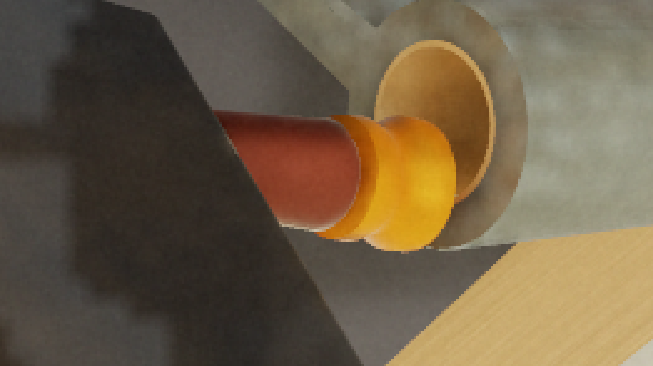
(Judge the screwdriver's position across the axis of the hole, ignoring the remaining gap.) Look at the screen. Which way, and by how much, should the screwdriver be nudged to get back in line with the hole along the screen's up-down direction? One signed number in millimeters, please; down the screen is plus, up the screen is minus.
-5.2 mm

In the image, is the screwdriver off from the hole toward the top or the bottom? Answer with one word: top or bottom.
bottom

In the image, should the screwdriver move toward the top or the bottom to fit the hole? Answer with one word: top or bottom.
top

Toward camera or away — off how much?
0.6 mm away from the camera.

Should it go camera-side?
Yes.

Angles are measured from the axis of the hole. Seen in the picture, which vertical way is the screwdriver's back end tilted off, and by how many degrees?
Up, 8°

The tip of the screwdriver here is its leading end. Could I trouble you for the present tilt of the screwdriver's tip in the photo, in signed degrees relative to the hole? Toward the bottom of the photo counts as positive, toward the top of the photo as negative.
+8°

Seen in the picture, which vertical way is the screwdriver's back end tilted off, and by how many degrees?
Up, 8°
